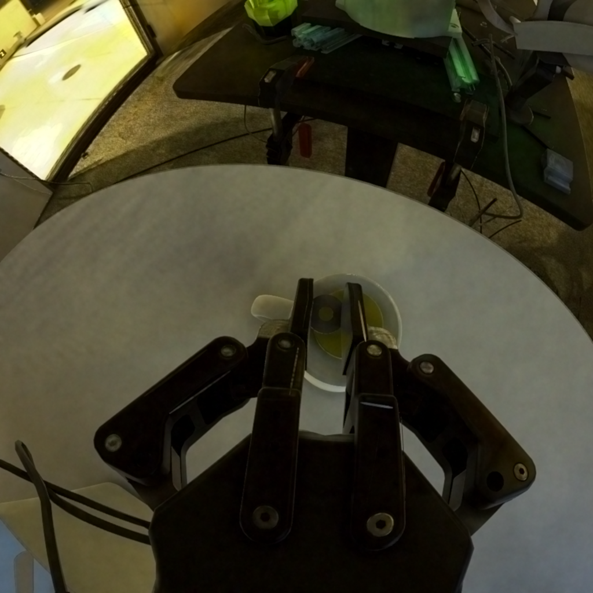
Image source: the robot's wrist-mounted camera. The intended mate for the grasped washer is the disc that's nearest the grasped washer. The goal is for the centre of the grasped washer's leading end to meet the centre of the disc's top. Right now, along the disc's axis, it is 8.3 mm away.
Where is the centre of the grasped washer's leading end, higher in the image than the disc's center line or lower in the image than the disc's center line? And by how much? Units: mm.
3 mm higher
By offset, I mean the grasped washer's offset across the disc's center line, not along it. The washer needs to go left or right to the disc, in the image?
Right
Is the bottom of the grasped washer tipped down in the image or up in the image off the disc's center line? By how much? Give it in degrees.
Unclear from this view: probably between 20 degrees up and 17 degrees down. A closer look or another angle would help.
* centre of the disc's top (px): (348, 323)
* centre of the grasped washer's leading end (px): (325, 314)
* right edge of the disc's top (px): (383, 322)
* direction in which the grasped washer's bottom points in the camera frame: [0.02, 0.21, 0.98]
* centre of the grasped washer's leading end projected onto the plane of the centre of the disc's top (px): (325, 317)
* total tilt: 5 degrees
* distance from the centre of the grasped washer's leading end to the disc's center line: 12 mm
